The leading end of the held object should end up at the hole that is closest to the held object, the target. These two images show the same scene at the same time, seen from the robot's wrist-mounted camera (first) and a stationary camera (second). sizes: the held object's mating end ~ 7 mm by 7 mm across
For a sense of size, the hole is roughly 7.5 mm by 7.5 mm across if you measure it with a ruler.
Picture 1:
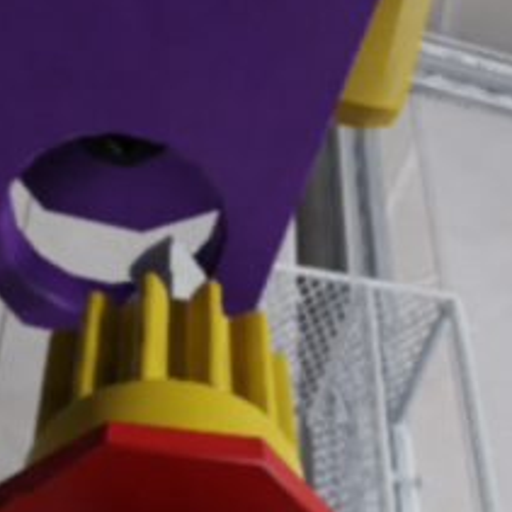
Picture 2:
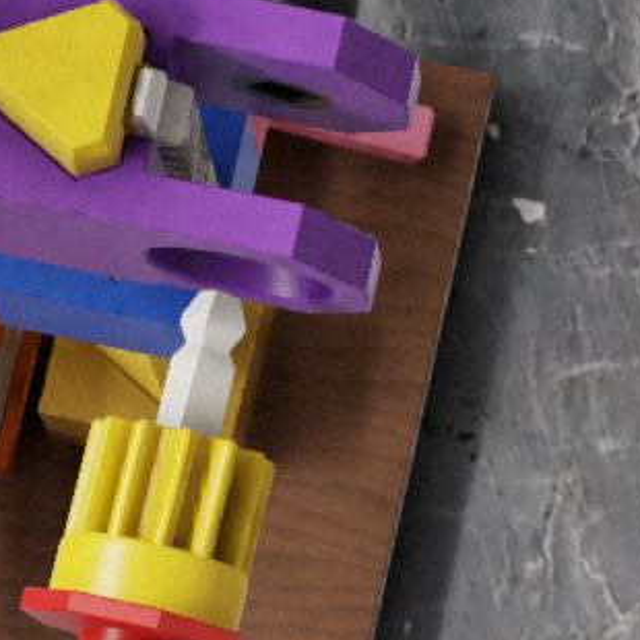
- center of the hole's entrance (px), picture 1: (122,122)
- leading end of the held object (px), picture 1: (167,253)
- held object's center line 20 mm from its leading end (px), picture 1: (165,355)
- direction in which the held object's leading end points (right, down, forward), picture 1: [0.03, -0.48, 0.87]
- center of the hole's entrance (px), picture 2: (281,92)
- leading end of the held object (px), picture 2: (220,293)
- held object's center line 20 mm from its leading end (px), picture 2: (187,426)
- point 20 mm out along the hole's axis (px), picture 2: (252,223)
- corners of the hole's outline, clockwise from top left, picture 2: (247,87), (270,82), (316,97), (292,102)
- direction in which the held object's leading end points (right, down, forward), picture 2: [0.23, -0.96, 0.15]
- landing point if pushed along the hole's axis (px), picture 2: (268,78)
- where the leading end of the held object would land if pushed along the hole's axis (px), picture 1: (170,125)
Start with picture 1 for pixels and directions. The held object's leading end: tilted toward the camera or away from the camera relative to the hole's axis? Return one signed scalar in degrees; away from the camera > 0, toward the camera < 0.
1
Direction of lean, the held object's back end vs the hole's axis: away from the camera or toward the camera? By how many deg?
1° toward
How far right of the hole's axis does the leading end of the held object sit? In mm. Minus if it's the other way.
7.3
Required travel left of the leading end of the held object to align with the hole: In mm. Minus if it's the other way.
7.3
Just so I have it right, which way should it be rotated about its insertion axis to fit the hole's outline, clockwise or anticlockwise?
Anticlockwise
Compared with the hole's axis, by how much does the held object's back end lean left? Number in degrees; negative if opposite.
0
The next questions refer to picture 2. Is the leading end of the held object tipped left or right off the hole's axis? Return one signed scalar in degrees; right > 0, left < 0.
1
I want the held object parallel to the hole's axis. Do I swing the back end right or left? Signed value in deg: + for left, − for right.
-1
